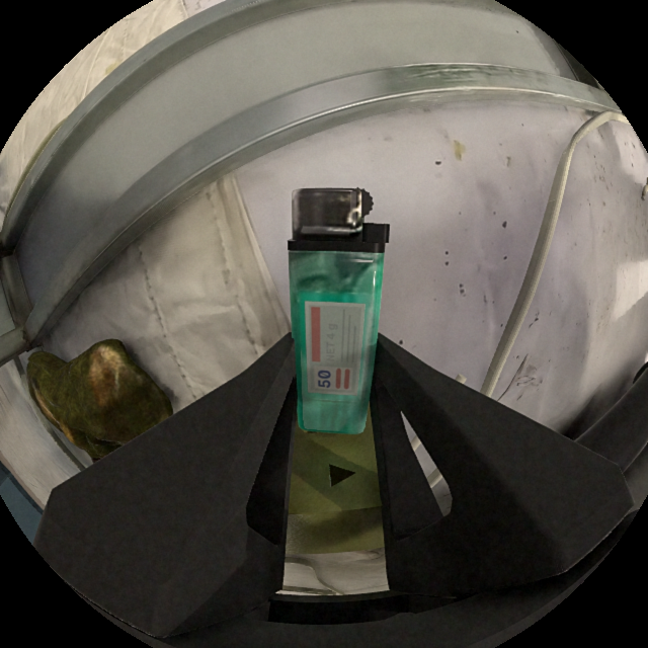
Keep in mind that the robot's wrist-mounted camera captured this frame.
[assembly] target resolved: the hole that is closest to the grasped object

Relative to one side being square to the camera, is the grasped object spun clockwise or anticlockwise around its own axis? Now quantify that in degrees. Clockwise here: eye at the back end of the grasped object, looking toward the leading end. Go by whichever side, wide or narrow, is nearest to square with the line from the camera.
clockwise, 3°

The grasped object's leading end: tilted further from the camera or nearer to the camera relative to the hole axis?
further

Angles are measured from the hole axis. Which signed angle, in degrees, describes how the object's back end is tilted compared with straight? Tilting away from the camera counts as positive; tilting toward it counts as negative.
-6°

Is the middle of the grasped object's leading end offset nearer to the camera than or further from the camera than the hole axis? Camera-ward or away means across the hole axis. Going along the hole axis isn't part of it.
nearer

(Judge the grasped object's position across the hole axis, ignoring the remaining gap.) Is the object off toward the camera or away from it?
toward

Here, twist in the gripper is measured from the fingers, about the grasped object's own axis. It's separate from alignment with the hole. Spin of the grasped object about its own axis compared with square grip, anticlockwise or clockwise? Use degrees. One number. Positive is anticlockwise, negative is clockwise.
-7

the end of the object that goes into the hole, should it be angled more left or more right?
right

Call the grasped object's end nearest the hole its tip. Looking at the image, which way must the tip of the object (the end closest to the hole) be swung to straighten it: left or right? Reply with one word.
right

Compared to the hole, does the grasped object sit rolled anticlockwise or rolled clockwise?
clockwise

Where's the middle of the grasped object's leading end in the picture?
(331, 423)

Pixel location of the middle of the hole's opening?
(333, 421)

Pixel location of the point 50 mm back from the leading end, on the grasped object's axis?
(335, 296)

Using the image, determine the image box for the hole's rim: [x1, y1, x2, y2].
[301, 411, 366, 433]

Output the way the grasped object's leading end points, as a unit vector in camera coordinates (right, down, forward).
[0.00, 0.91, 0.41]

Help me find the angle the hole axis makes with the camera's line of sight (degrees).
49°

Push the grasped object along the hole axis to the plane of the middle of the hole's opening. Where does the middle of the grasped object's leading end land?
(332, 432)

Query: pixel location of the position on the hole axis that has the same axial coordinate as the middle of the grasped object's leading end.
(332, 412)

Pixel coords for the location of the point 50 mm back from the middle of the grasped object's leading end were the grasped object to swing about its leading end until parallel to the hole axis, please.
(321, 292)
